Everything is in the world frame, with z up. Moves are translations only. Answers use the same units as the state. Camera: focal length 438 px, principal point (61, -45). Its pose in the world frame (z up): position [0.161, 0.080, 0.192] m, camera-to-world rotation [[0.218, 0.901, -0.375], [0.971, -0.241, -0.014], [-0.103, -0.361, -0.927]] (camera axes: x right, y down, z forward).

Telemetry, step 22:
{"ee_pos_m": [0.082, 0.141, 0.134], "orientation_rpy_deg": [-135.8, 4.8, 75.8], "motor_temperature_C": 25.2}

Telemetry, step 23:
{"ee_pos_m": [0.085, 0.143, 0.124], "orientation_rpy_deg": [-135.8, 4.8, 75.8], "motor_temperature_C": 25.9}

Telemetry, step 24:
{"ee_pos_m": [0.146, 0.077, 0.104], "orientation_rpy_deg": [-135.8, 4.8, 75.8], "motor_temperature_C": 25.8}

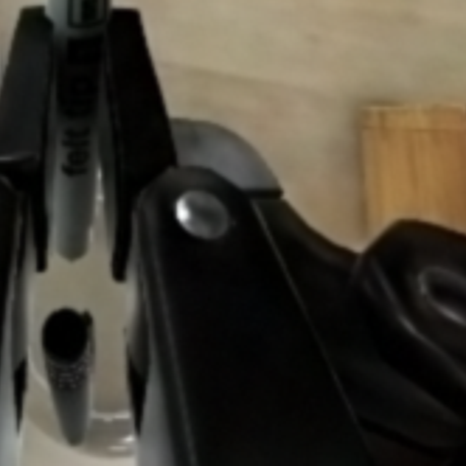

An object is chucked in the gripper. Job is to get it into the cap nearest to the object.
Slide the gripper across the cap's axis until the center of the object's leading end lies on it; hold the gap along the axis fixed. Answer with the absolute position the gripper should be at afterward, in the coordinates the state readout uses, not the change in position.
[0.147, 0.074, 0.105]
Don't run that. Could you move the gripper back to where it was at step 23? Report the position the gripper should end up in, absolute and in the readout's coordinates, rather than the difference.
[0.085, 0.143, 0.124]
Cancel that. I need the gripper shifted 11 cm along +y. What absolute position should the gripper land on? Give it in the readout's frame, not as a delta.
[0.146, 0.187, 0.104]
